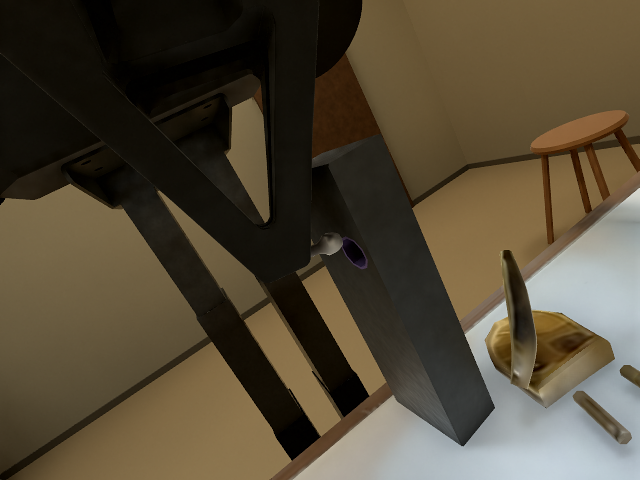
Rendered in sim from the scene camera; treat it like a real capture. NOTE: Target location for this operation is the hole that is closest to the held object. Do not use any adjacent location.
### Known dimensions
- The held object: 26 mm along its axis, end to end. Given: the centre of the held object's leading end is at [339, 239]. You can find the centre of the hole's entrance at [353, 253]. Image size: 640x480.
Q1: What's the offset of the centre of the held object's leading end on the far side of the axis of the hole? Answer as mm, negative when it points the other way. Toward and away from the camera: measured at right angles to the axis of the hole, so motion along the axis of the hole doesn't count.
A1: -3.5
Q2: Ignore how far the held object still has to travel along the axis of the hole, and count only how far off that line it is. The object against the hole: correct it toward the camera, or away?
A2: away
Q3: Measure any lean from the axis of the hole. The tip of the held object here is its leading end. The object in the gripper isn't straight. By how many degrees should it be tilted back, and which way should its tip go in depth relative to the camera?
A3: 6°, tip away from the camera
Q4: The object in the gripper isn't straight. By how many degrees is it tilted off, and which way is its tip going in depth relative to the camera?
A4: 6°, tip toward the camera
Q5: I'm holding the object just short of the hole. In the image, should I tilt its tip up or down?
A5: Up
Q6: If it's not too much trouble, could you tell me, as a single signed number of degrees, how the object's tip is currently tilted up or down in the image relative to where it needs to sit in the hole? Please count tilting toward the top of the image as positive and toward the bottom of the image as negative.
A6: -11°
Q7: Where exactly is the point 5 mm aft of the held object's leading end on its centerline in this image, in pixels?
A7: [325, 245]
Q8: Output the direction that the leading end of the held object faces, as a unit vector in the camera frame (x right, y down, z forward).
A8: [0.88, -0.38, 0.26]
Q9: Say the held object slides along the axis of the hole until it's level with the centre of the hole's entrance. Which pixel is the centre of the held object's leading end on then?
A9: [346, 234]
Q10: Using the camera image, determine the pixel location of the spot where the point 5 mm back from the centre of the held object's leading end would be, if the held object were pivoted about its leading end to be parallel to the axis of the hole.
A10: [327, 247]
